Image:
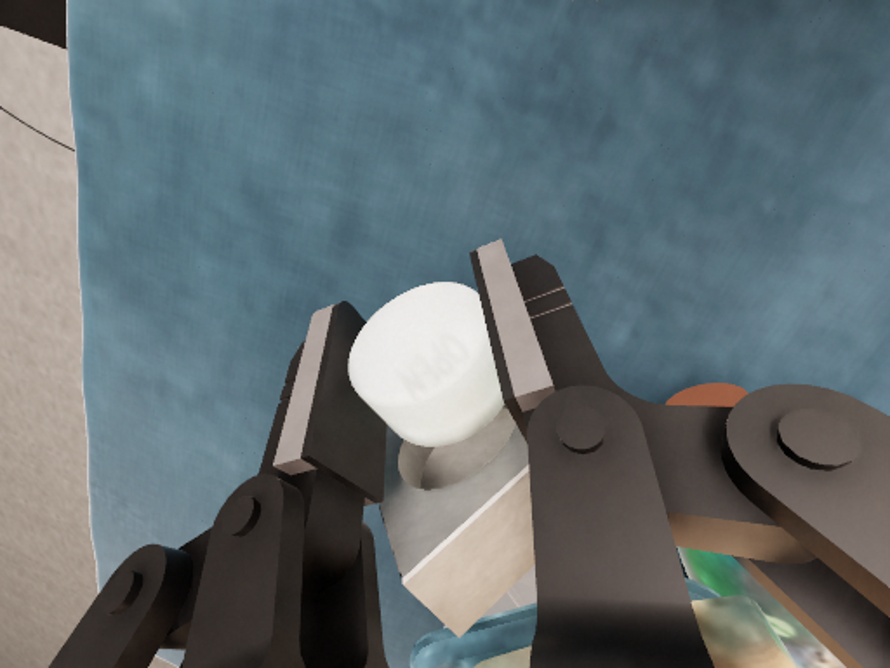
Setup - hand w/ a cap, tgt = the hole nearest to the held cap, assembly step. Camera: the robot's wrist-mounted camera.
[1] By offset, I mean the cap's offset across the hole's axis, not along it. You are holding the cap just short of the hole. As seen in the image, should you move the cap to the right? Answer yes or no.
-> No
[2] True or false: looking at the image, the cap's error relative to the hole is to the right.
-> True
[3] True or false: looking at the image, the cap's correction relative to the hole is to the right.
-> False
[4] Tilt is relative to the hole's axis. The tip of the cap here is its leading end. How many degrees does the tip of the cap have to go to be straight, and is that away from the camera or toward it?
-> 20°, toward the camera
